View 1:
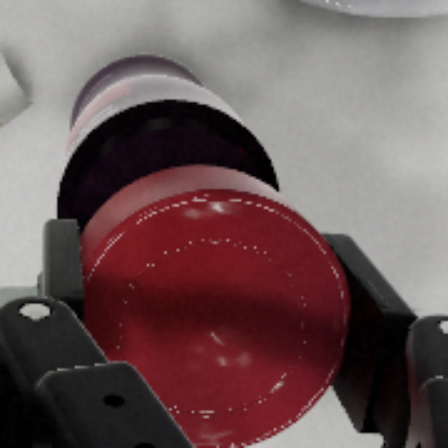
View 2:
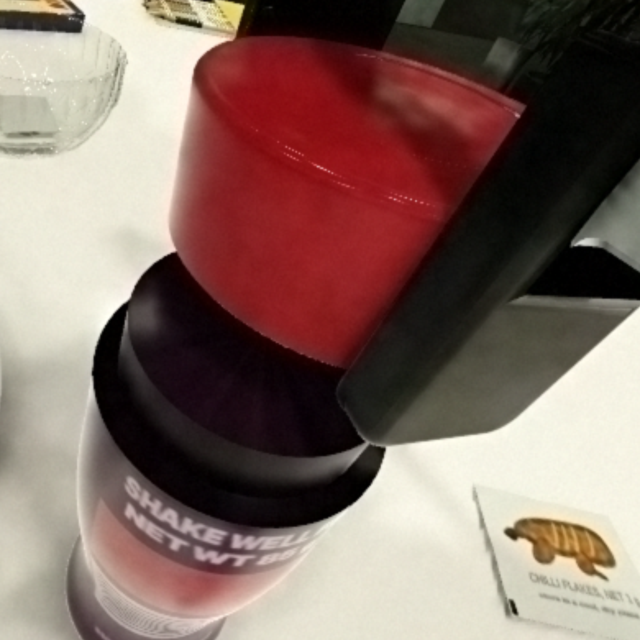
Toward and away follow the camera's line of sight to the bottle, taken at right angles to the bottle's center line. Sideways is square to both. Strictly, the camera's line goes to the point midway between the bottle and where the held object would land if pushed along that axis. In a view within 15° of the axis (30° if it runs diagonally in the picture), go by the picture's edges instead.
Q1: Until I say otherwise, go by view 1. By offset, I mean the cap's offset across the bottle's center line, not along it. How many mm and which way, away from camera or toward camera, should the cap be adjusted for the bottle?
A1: 8.7 mm toward the camera.
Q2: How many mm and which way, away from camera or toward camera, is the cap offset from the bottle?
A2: 8.7 mm away from the camera.
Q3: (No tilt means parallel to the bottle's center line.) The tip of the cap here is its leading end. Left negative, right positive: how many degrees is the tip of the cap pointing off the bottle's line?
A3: -2.3°
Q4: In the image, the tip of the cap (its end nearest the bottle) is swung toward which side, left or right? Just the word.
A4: left
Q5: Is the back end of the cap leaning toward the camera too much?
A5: Yes
